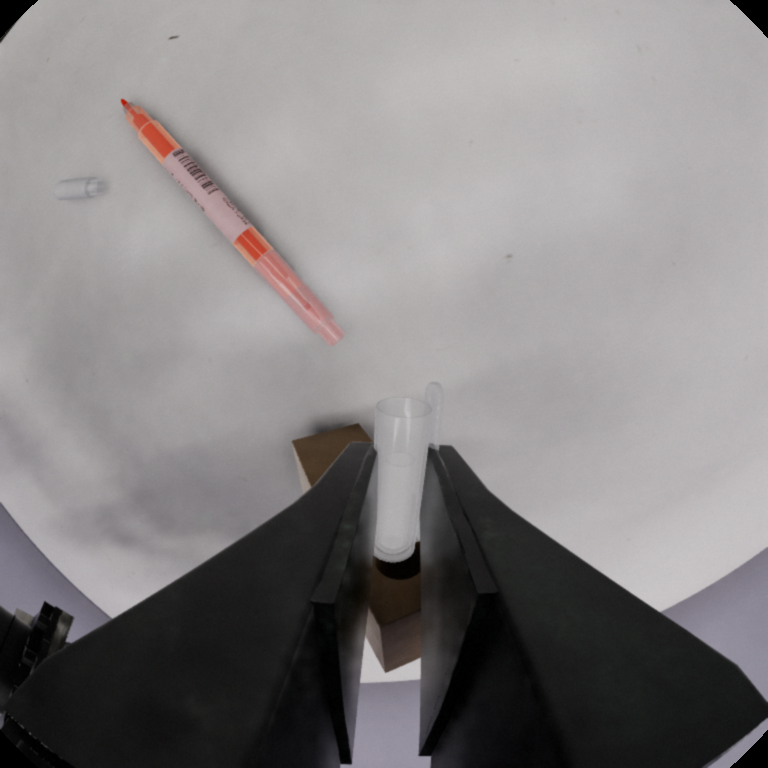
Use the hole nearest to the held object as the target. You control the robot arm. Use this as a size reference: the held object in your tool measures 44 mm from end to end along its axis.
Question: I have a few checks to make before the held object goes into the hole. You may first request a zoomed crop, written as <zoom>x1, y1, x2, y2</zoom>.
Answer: <zoom>270, 310, 620, 660</zoom>
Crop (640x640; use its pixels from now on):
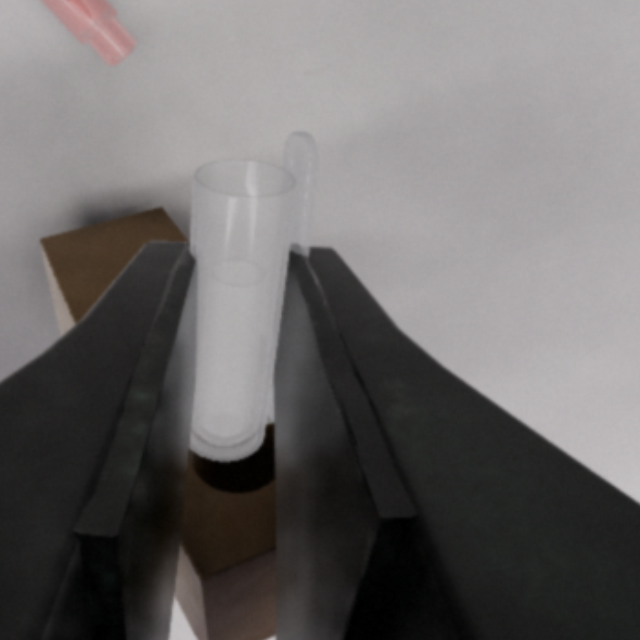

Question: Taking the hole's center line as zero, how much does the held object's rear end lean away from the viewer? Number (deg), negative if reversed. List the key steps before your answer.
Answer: Leading end at (234, 429)
30 mm back along its center line: (251, 248)
If it were straight, that would be at (231, 268)
The difference has a component of 22.2 px away from the viewer
At about 5.12 px/mm, that's 22.2 / 5.12 = 4.3 mm
Its rear end leans asin(4.3 / 30) = 8° that way, so its leading end points toward the viewer
Answer: 8

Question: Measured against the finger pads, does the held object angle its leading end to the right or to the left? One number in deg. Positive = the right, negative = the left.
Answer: -1

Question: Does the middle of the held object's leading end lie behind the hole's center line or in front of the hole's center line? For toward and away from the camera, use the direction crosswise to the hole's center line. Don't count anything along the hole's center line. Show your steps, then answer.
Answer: Leading end at (234, 429), hole at (249, 448)
Gap along the axis ≈ 7.6 mm
Pushed straight in, it lands at (234, 459)
Its miss has a component of 10.4 px toward the viewer
Scale that way ≈ 5.14 px/mm
Offset = 10.4 / 5.14 = 2.0 mm
Answer: In front

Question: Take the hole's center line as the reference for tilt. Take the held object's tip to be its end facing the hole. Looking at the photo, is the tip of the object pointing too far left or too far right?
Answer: It's pointing too far left.

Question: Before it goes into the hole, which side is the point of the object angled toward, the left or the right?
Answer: It's angled toward the left.
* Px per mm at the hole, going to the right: 6.5
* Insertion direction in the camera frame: [0.03, 0.90, 0.44]
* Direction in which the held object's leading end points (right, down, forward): [-0.05, 0.95, 0.31]
